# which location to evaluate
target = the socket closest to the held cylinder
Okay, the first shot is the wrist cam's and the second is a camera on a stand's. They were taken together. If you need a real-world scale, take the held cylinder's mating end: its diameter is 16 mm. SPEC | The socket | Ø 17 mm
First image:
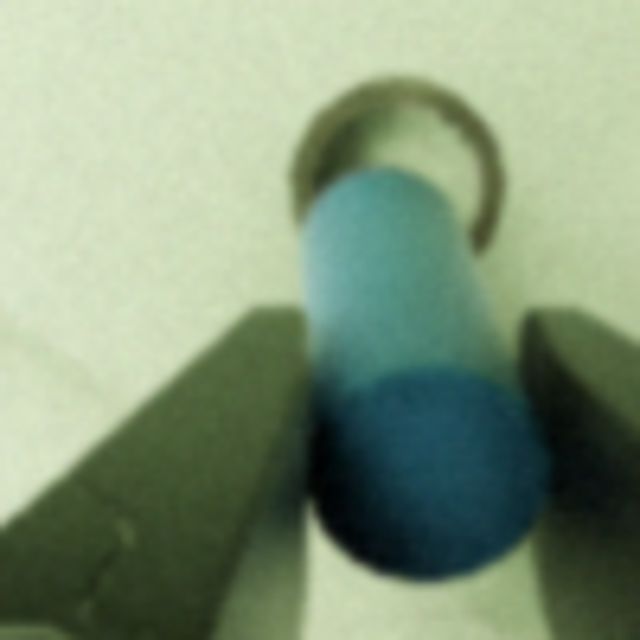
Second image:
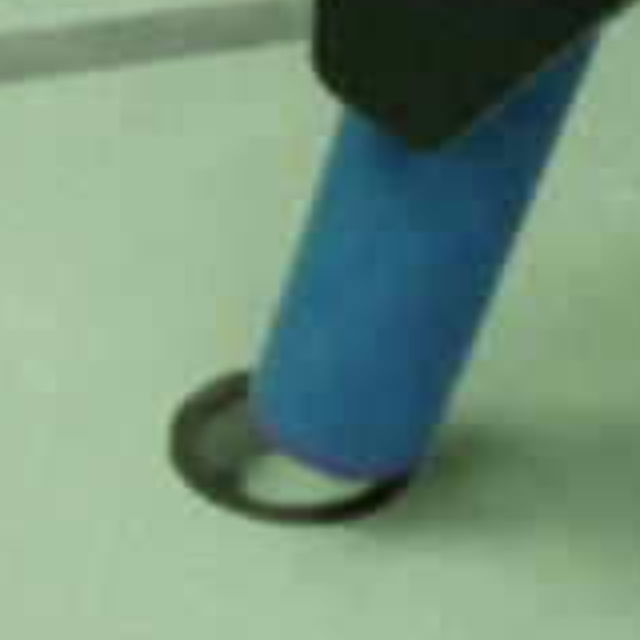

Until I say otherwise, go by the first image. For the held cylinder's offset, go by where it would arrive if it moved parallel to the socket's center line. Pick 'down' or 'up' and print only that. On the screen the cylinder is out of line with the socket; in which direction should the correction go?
up
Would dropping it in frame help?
No
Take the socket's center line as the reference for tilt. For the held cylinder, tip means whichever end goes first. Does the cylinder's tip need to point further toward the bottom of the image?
Yes
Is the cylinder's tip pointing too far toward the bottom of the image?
No
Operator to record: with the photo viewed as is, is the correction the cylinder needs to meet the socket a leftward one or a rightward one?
Rightward
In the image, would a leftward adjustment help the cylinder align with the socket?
No
